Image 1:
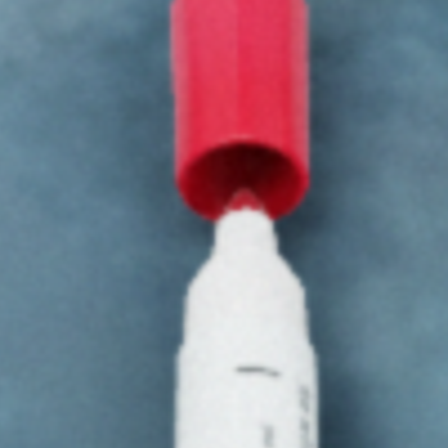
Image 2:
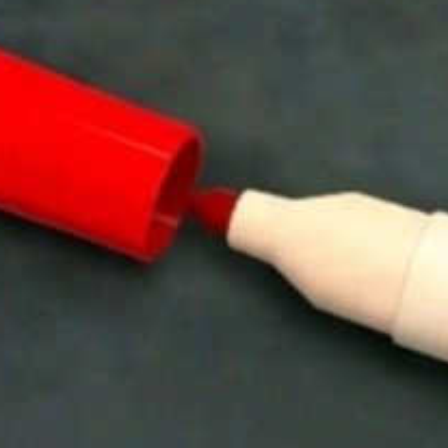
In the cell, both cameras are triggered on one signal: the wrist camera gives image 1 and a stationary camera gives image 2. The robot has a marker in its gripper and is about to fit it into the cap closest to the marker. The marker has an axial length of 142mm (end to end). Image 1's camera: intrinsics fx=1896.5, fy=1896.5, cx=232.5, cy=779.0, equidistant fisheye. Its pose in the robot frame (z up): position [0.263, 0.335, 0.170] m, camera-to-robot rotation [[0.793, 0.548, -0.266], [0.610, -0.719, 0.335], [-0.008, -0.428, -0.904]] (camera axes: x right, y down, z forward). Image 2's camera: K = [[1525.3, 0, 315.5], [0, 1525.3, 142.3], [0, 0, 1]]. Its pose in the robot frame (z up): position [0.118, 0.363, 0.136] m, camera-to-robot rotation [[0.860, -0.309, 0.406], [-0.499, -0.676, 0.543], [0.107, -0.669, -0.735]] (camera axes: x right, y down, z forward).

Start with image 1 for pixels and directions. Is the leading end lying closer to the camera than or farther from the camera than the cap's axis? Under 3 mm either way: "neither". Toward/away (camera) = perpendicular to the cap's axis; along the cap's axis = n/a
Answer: neither

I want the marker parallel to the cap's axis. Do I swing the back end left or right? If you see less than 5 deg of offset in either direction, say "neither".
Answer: neither

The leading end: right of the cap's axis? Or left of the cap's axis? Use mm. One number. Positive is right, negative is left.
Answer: 0.1

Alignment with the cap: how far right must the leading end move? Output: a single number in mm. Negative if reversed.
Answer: -0.1

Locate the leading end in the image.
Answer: (244, 194)

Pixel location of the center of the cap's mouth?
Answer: (243, 183)

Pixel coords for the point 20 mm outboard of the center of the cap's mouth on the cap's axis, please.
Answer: (246, 315)

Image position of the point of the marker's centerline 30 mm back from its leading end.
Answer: (246, 387)

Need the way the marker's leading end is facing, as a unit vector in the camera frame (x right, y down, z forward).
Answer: [0.00, -0.87, 0.49]

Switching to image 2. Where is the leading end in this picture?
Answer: (189, 201)

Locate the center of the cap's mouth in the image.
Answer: (174, 196)

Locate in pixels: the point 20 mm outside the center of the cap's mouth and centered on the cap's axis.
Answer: (345, 261)

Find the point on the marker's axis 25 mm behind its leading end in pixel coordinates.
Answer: (406, 273)

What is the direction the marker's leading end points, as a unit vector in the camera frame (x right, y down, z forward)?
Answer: [-0.93, -0.29, 0.23]

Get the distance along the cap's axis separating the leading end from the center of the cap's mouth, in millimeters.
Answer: 1.8 mm

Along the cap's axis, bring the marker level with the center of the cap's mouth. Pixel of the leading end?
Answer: (174, 195)

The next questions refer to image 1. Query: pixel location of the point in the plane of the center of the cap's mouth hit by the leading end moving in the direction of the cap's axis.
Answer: (244, 183)

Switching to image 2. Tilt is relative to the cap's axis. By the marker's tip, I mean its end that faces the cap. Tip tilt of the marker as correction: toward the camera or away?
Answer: As correction, the tip should be tilted 4° toward the camera.

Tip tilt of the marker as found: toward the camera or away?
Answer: As found, the tip is tilted 4° away from the camera.
